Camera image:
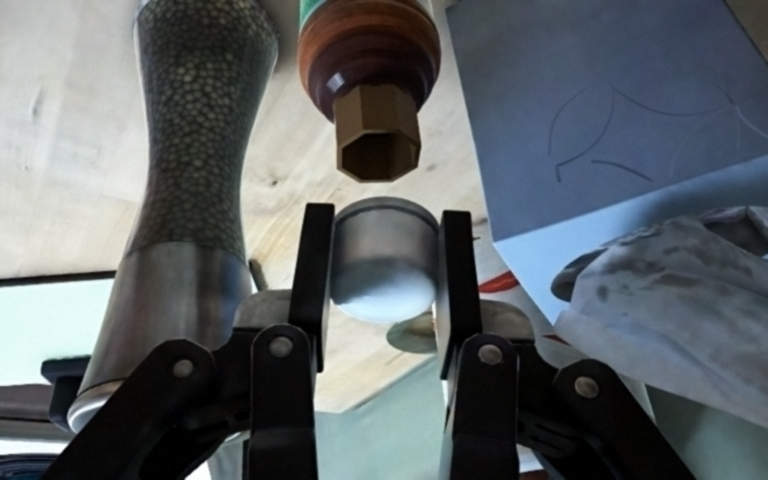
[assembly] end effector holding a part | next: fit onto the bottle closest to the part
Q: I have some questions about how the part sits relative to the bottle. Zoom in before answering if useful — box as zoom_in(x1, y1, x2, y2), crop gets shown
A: zoom_in(230, 70, 470, 310)
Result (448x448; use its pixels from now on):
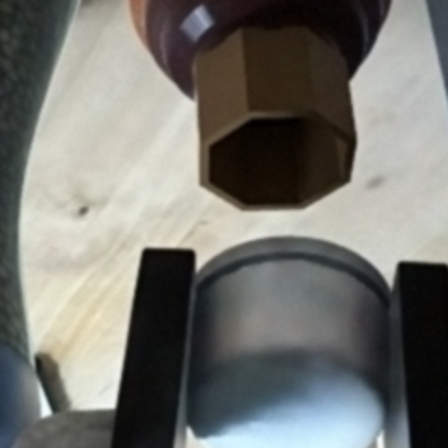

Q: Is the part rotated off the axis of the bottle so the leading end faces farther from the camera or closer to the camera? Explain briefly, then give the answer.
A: If it were straight, the part would be seen about 58° from end-on
It's seen about 48° from end-on
Its back end leans 58 - 48 = 10° closer to the camera, so its leading end points farther from the camera
So: farther

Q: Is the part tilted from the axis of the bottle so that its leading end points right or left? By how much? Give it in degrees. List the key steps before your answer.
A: Leading end at (288, 309)
10 mm back along its center line: (287, 363)
If it were straight, that would be at (294, 370)
The difference has a component of 6.1 px left
At about 7.22 px/mm, that's 6.1 / 7.22 = 0.8 mm
Its back end leans asin(0.8 / 10) = 5° that way, so its leading end points right
So: right, 5 degrees

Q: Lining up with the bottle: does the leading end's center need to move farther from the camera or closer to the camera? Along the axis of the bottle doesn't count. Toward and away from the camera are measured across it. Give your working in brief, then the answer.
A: Leading end at (288, 309), bottle at (277, 163)
Gap along the axis ≈ 21.3 mm
Pushed straight on, it lands at (277, 191)
Its miss has a component of 27.9 px farther from the camera
Scale that way ≈ 4.15 px/mm
Offset = 27.9 / 4.15 = 6.7 mm
So: closer
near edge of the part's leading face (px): (283, 234)
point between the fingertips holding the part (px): (289, 300)
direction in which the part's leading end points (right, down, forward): [0.02, -0.75, 0.66]
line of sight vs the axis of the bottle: 51 degrees
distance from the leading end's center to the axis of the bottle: 6.7 mm
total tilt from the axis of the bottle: 11 degrees
